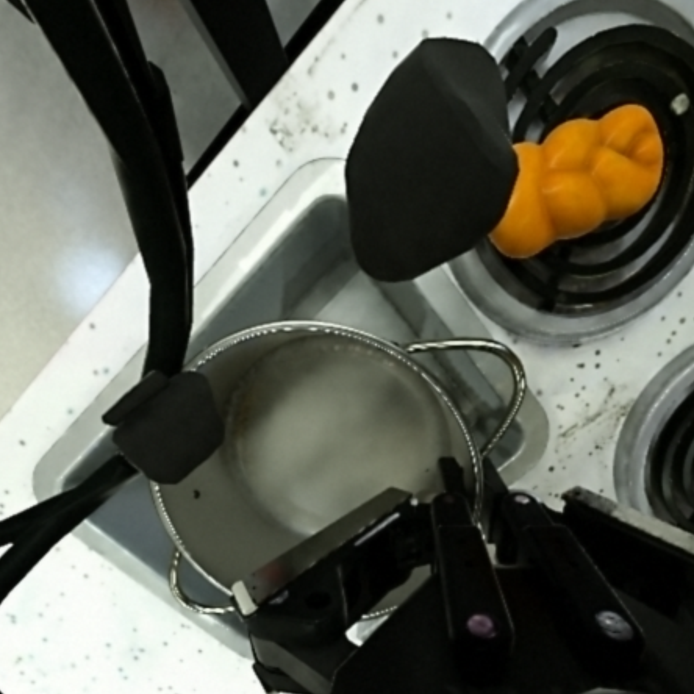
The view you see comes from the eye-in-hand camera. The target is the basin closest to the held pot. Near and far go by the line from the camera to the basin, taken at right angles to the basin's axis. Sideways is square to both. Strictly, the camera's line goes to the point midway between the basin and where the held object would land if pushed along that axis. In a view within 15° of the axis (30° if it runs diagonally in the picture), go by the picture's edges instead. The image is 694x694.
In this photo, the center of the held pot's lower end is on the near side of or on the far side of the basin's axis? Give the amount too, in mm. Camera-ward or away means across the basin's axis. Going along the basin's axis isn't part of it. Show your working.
Leading end at (340, 448), basin at (291, 467)
Gap along the axis ≈ 7.0 mm
Pushed straight in, it lands at (341, 444)
Its miss has a component of 45.4 px to the near side
Scale that way ≈ 1.68 px/mm
Offset = 45.4 / 1.68 = 27.0 mm
Final answer: 27.0 mm to the near side
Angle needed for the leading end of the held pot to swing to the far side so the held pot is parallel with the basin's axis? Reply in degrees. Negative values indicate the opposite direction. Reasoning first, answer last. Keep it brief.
Leading end at (340, 448)
50 mm back along its center line: (324, 488)
If it were straight, that would be at (326, 479)
The difference has a component of 8.5 px to the far side
At about 2.23 px/mm, that's 8.5 / 2.23 = 3.8 mm
Its back end leans asin(3.8 / 50) = 4° that way, so its leading end points to the near side
Final answer: 4
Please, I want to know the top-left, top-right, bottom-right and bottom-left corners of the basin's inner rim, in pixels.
(335, 179), (535, 441), (263, 654), (48, 494)
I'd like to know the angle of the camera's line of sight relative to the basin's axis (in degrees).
23
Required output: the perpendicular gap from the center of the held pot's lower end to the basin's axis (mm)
31.9
